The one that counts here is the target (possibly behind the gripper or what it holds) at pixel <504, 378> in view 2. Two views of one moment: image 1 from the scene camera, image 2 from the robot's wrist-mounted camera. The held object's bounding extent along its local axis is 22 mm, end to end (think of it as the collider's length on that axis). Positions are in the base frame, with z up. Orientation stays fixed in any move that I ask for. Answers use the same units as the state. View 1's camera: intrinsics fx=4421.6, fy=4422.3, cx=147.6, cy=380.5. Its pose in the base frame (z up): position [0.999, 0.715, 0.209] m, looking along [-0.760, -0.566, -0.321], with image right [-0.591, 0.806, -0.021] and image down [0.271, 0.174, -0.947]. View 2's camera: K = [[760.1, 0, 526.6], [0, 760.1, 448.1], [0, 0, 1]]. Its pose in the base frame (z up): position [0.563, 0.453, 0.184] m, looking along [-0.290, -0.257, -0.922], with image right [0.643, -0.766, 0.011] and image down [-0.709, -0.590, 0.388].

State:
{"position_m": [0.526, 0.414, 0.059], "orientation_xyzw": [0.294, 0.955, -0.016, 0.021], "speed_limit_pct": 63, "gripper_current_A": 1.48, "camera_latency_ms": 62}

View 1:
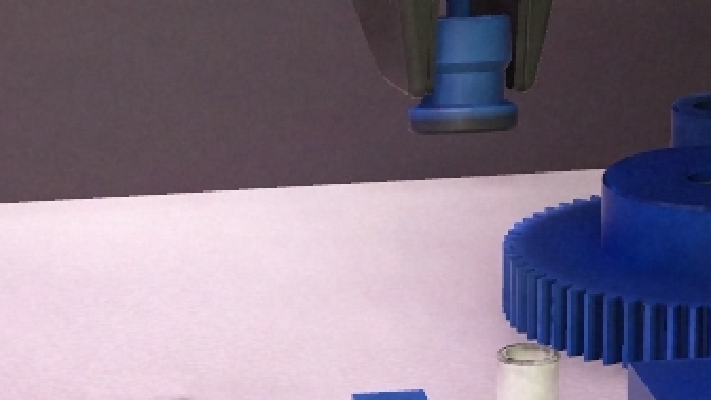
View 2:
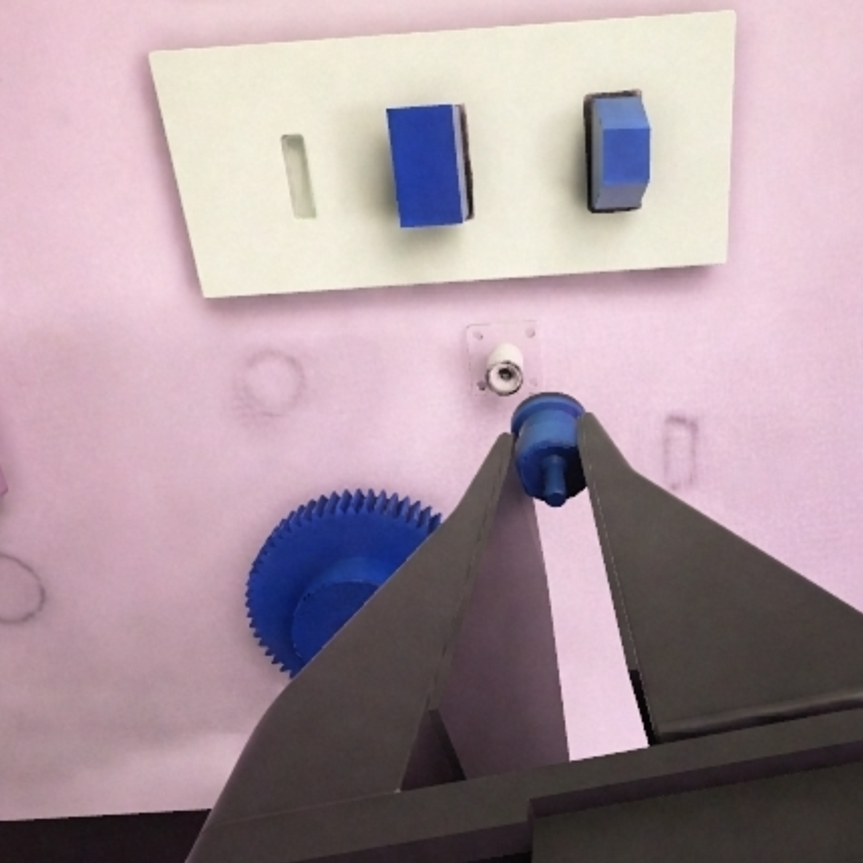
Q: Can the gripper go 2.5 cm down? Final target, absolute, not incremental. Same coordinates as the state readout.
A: [0.526, 0.414, 0.034]
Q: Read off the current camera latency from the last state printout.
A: 62 ms
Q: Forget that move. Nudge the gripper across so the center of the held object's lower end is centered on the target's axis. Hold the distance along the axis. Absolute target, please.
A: [0.519, 0.420, 0.059]
